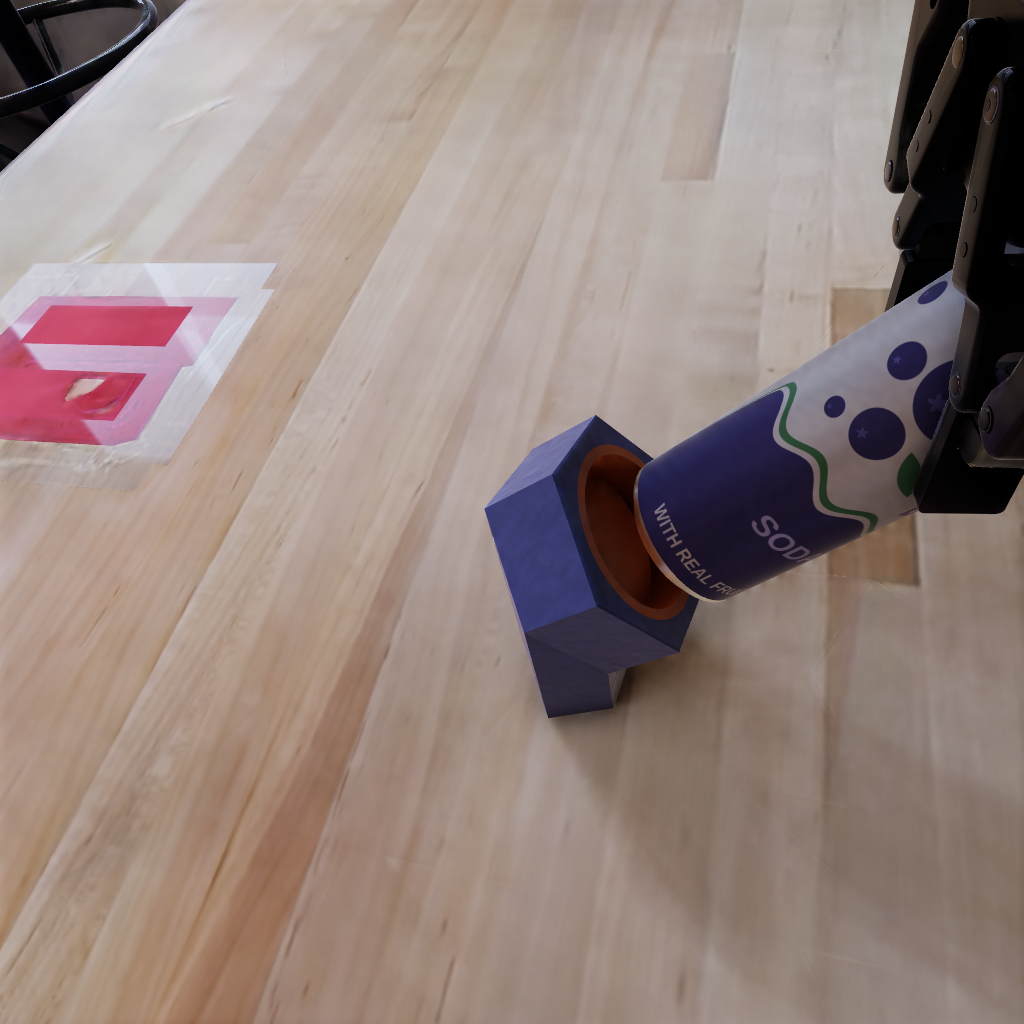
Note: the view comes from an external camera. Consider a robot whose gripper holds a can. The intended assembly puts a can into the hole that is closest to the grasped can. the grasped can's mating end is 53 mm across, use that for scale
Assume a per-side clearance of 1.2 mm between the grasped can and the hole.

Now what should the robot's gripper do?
Tilt the can's rear end 6° down in the image and 3° away from the camera, pivoting on its leading end. Shift the can 6.8 mm up in the image and 12.3 mm toward the camera. Then slide it straight in.
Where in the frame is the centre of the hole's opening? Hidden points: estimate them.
[637, 529]
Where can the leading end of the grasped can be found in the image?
[677, 535]
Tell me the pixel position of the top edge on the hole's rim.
[606, 454]
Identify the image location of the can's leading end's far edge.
[707, 522]
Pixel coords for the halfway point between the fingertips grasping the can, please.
[929, 437]
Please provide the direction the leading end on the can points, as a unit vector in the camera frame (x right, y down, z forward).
[-0.64, 0.43, 0.64]
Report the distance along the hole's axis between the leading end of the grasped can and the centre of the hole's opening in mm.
6.4 mm
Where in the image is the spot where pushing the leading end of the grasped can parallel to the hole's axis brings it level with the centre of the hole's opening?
[662, 541]
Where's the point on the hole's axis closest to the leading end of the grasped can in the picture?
[653, 523]
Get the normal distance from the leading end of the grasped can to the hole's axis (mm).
14.1 mm
